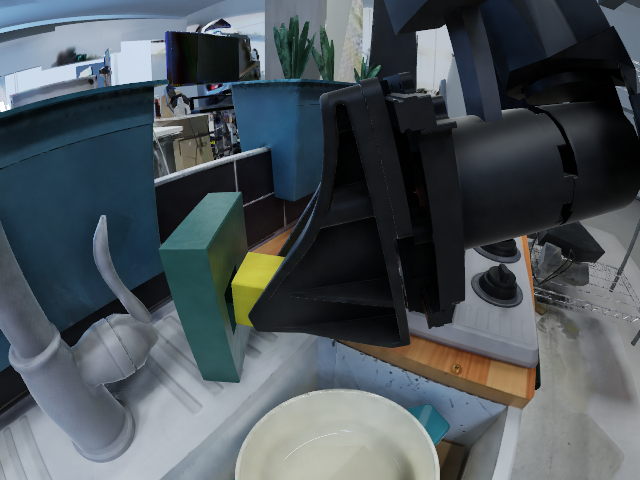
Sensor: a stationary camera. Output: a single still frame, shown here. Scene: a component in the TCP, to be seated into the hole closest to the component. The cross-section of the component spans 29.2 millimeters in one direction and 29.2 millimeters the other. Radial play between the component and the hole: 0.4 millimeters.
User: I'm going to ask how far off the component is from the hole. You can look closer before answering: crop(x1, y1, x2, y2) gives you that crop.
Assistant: crop(130, 150, 330, 350)
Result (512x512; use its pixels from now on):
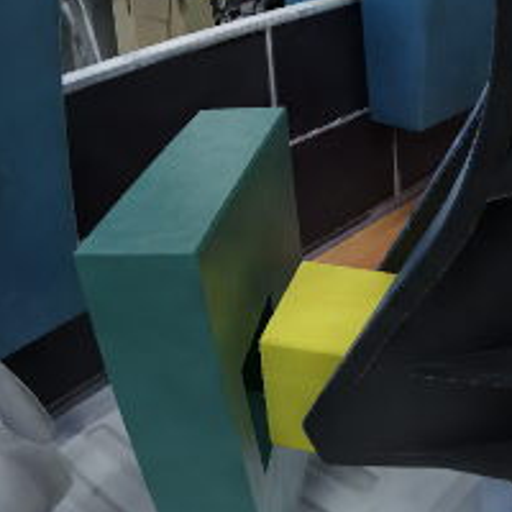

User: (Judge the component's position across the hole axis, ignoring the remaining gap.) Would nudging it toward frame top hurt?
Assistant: Yes

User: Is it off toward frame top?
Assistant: Yes

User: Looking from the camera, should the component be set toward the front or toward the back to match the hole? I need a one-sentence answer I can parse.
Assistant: It should be set toward the back.

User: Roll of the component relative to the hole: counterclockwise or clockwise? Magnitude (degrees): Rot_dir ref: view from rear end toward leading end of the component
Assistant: counterclockwise, 3°

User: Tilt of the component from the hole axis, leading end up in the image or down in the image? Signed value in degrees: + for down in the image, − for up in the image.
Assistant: -9

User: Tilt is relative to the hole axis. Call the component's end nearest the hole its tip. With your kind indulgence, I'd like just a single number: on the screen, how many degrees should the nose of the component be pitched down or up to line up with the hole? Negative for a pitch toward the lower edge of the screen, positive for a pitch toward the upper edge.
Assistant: -9°

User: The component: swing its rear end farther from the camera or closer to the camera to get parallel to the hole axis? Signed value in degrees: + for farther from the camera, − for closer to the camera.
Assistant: +3

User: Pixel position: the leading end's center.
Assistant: (285, 351)

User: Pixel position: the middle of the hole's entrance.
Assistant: (266, 382)

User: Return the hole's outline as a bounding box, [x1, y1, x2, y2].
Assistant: [241, 292, 287, 476]

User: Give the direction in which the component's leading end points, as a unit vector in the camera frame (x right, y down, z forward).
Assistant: [-0.99, -0.13, 0.03]

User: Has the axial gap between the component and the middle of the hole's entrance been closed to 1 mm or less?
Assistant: no

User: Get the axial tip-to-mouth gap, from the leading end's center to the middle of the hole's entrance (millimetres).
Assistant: 6.1 mm

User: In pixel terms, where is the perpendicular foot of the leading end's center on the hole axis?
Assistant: (292, 383)

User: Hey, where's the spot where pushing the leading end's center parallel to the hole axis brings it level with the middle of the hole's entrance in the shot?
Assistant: (258, 351)

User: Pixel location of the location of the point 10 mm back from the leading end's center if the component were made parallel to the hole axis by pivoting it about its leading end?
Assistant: (330, 351)
